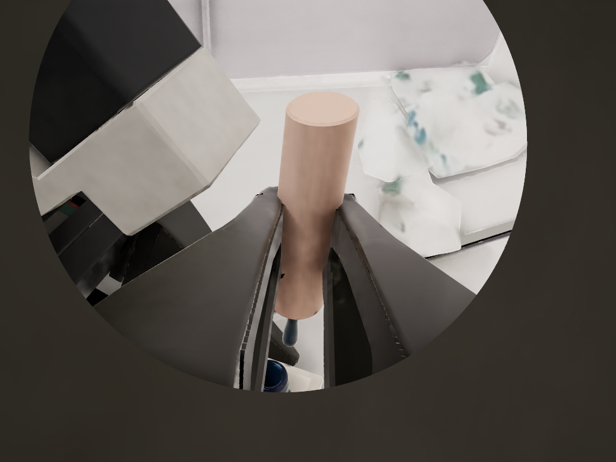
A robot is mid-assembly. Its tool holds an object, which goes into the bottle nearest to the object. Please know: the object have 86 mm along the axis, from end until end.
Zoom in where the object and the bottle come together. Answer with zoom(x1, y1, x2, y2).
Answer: zoom(220, 270, 360, 410)
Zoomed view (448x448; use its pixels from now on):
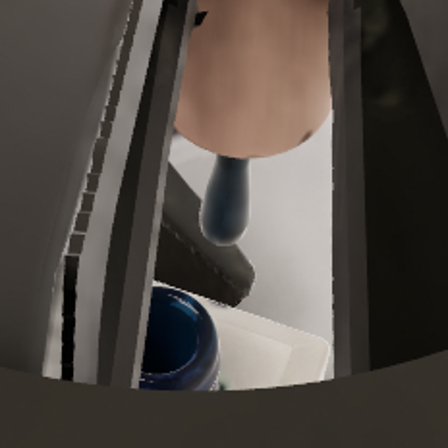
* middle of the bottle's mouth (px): (157, 333)
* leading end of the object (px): (222, 231)
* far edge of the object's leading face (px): (224, 211)
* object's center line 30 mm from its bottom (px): (249, 46)
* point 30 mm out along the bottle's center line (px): (179, 128)
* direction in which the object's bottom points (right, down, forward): [-0.10, 0.67, 0.74]
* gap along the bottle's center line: 4 mm
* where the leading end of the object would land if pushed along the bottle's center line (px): (219, 255)
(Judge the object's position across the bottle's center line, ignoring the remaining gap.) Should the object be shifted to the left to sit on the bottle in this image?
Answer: Yes
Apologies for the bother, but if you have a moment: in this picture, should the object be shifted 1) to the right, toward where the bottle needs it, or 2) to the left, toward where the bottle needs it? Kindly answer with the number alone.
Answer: 2
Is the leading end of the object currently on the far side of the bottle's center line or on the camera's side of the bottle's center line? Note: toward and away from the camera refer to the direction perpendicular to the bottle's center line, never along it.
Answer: far side
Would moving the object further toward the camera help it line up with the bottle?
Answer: Yes
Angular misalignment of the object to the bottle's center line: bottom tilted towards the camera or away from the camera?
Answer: away
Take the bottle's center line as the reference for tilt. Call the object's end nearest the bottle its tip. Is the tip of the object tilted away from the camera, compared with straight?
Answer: Yes
